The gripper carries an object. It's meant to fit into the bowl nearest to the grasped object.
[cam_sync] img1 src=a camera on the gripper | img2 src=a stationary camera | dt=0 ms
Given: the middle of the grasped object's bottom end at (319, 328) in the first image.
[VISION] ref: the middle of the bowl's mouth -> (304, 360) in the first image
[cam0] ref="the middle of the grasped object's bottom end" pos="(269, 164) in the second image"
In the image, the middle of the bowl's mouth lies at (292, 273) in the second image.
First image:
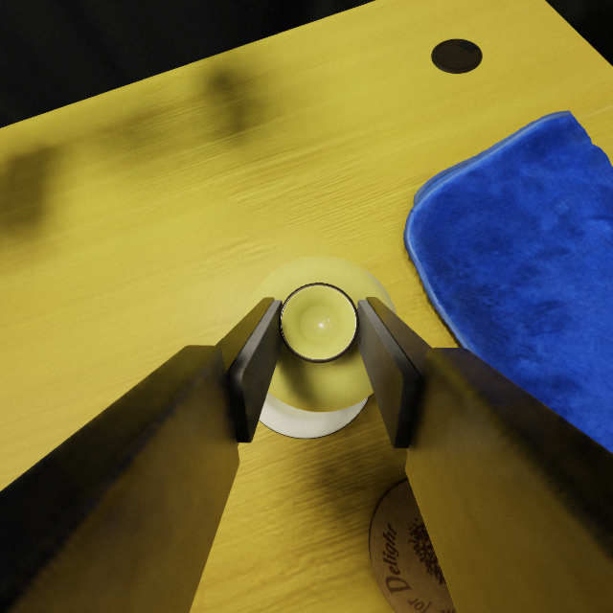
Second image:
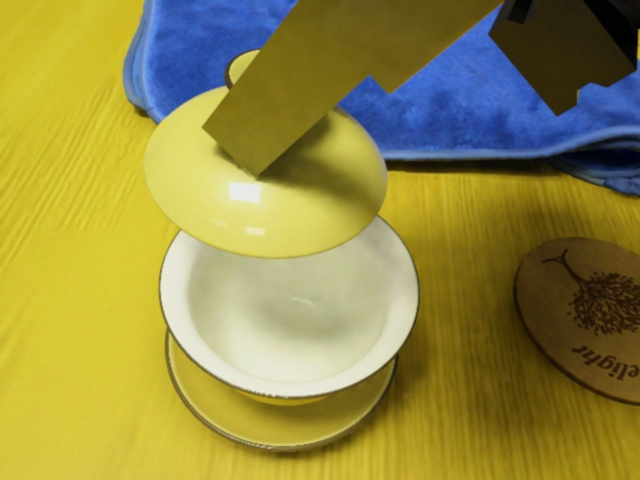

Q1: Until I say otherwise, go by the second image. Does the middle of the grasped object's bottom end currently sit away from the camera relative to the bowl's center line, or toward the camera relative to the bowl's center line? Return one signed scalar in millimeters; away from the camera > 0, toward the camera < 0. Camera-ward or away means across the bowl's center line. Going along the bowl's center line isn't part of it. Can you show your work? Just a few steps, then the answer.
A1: Leading end at (269, 164), bowl at (292, 273)
Gap along the axis ≈ 36.7 mm
Pushed straight in, it lands at (267, 238)
Its miss has a component of 33.9 px away from the camera
Scale that way ≈ 2.19 px/mm
Offset = 33.9 / 2.19 = 15.5 mm
=> +15.5

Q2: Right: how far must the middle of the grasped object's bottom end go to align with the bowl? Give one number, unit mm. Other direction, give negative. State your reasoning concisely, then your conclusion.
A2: Leading end at (269, 164), bowl at (292, 273)
Gap along the axis ≈ 36.7 mm
Pushed straight in, it lands at (267, 238)
Its miss has a component of 26.8 px left
Scale that way ≈ 2.78 px/mm
Offset = 26.8 / 2.78 = 9.6 mm
=> +9.6

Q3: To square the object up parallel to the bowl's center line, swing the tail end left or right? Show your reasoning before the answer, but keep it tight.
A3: Leading end at (269, 164)
10 mm back along its center line: (271, 139)
If it were straight, that would be at (270, 139)
The difference has a component of 1.8 px right
At about 3.35 px/mm, that's 1.8 / 3.35 = 0.5 mm
Its tail end leans asin(0.5 / 10) = 3° that way, so its leading end points left
=> Left
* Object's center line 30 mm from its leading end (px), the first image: (318, 322)
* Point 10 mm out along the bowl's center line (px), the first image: (303, 360)
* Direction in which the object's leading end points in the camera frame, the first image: [0.06, 0.18, 0.98]
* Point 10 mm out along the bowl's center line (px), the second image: (294, 256)
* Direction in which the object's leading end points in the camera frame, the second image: [-0.15, 0.63, 0.77]
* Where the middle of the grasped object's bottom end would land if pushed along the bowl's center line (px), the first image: (320, 336)

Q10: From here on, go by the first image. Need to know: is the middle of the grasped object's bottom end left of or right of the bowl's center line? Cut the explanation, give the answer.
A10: Right

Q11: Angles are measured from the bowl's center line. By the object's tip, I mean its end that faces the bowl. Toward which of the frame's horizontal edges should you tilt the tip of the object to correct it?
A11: Toward the bottom edge

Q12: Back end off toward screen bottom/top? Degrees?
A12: Toward screen bottom, 3°
